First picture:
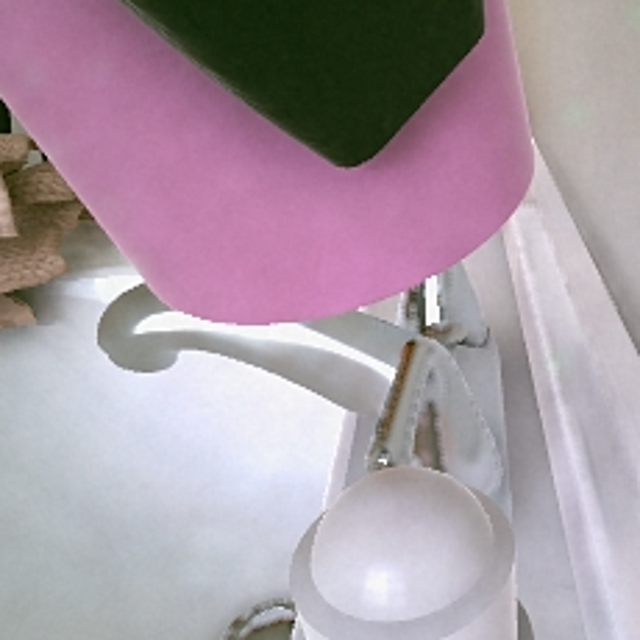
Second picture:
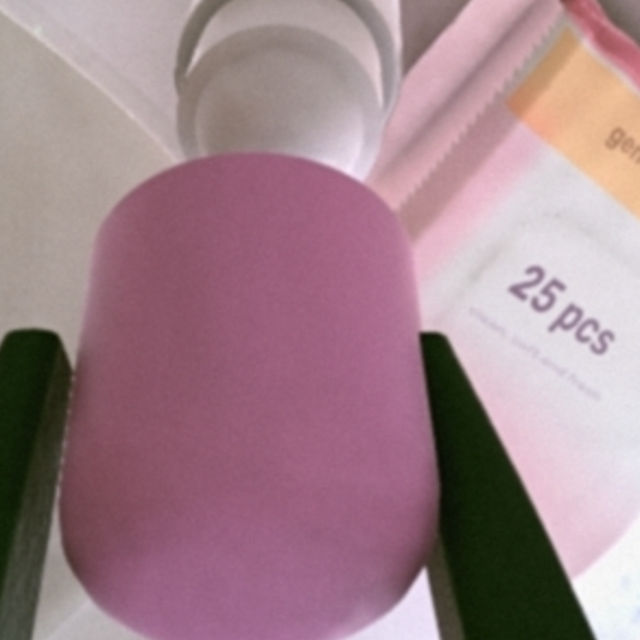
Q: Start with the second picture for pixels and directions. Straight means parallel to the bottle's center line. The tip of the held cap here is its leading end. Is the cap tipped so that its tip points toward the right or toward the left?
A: Its tip points toward the left.
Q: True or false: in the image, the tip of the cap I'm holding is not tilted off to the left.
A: False
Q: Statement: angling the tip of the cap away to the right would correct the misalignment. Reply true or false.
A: true
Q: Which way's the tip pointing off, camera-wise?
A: Toward the camera.
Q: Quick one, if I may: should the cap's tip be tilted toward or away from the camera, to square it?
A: Away
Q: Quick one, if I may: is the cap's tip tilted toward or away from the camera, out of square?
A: Toward
